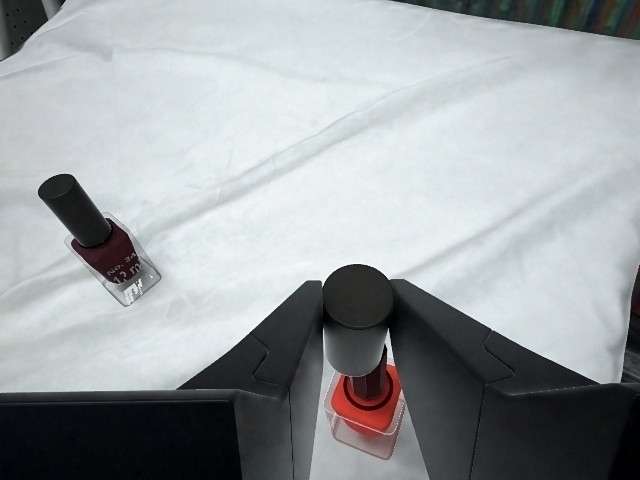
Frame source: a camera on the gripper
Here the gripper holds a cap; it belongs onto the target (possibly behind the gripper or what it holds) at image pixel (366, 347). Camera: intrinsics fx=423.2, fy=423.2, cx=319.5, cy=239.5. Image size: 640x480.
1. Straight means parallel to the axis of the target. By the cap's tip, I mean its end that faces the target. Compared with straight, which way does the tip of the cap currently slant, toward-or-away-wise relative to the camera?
Away from the camera
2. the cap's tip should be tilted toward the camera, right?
yes
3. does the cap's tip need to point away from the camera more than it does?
no
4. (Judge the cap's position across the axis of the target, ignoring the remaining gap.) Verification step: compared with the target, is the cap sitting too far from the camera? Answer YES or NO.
NO
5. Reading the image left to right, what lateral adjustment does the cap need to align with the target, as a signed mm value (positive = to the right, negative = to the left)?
+4 mm
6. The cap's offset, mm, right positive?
-4 mm
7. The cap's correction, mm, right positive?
4 mm
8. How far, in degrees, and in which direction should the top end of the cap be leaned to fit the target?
4° to the left
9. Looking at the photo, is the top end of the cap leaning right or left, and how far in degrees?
Right, 4°
